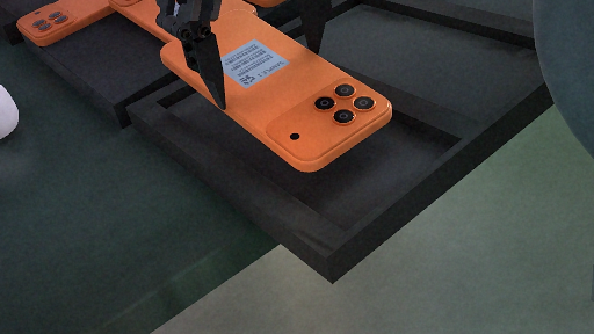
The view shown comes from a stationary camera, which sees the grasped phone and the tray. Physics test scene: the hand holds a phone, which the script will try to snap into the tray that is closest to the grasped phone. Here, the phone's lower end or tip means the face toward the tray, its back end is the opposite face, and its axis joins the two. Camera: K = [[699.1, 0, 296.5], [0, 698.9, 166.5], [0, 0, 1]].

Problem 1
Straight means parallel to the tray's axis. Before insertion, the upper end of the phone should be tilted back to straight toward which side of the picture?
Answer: Left

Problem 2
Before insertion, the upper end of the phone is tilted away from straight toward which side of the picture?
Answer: Right

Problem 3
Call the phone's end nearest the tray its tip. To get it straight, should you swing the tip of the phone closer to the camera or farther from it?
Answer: closer

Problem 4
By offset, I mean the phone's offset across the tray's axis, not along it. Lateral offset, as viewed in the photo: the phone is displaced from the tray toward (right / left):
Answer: Left

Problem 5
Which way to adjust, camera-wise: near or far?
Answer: Near.

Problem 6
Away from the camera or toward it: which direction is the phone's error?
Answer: Away from the camera.

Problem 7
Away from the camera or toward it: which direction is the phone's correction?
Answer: Toward the camera.
